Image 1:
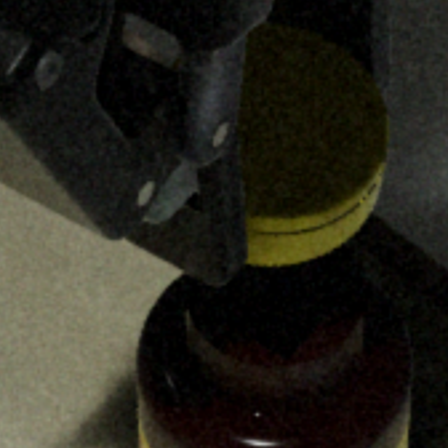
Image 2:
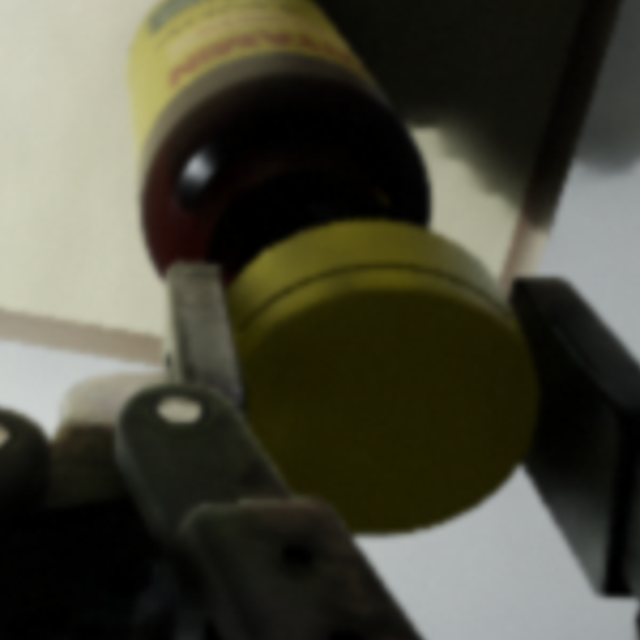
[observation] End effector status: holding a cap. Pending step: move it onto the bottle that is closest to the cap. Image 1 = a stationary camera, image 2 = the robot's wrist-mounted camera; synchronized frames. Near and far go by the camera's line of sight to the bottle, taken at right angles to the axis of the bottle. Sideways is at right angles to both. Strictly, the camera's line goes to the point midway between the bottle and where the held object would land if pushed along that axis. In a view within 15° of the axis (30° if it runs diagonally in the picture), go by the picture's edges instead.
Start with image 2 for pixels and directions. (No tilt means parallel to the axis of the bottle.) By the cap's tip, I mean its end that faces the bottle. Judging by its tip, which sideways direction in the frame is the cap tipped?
Right

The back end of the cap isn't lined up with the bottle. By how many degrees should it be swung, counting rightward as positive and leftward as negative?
+4.6°

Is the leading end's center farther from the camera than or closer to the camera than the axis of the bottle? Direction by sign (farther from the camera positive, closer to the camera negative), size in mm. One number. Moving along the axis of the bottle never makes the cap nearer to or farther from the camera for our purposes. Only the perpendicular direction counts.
-3

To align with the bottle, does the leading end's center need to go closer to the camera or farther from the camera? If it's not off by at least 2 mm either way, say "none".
farther

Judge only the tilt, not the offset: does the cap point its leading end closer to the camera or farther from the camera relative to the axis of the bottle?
closer

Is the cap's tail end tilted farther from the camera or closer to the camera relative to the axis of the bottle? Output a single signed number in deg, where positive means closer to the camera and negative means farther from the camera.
-6.9
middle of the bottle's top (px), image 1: (275, 291)
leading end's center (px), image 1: (263, 163)
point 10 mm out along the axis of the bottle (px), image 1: (276, 259)
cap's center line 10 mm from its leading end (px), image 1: (269, 132)
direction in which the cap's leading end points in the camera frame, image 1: [-0.15, 0.52, 0.84]
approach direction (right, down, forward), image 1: [-0.05, 0.61, 0.79]
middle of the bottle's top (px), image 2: (305, 264)
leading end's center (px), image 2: (358, 348)
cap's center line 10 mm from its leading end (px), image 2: (372, 397)
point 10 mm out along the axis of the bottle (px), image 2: (316, 293)
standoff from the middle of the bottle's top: 33 mm
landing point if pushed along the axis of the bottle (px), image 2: (315, 243)
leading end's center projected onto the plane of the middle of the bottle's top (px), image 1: (262, 277)

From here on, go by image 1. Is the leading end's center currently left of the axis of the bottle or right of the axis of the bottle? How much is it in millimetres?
2 mm left

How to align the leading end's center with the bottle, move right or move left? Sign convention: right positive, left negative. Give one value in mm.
2
